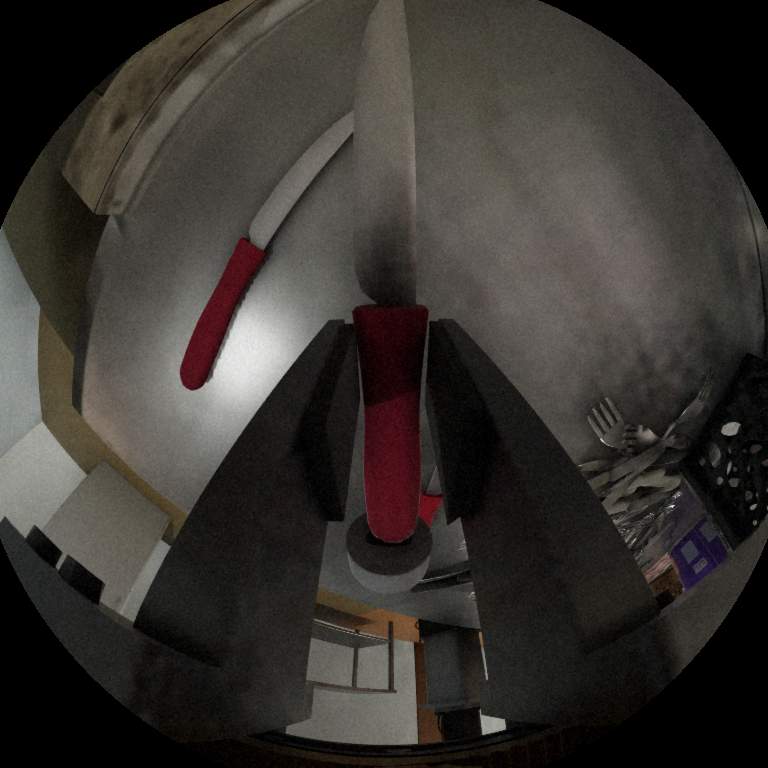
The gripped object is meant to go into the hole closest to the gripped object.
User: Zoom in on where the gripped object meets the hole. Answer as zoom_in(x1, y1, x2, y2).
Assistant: zoom_in(310, 350, 530, 570)
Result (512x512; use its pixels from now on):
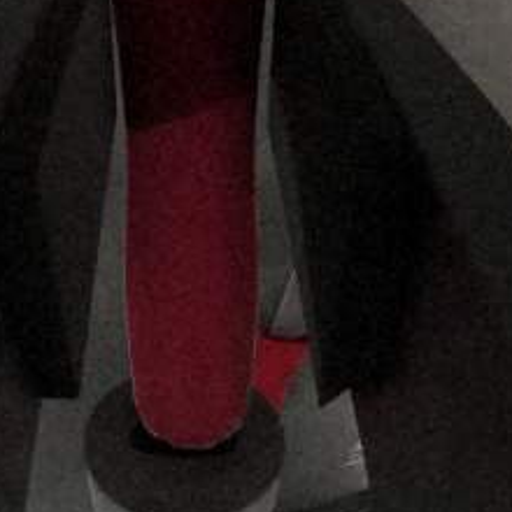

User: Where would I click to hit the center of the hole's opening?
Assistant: (184, 438)

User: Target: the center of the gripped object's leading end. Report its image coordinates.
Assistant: (192, 437)

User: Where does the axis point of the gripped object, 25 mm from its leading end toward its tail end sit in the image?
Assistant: (192, 365)

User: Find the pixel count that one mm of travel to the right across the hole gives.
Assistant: 5.0

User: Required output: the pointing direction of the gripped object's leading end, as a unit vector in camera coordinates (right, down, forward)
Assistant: [0.02, 0.87, 0.50]

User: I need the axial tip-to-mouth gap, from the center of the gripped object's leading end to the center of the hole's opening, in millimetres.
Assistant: 4.3

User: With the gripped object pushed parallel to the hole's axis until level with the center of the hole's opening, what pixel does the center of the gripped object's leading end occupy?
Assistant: (191, 449)

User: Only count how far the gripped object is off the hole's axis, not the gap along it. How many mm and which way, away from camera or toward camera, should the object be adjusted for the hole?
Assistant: 2.7 mm away from the camera.

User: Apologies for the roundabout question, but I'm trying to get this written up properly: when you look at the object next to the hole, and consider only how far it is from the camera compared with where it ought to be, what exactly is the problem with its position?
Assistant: It's too close to the camera

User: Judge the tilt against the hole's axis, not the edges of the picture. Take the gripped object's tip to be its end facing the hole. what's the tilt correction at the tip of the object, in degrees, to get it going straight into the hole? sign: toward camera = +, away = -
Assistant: +4.3°

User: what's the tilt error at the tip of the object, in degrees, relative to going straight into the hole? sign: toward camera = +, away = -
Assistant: -4.3°

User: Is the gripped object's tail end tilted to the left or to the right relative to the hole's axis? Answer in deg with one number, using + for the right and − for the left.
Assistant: -0.4

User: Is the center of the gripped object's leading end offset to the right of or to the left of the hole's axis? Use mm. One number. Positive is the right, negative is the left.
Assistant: 1.5
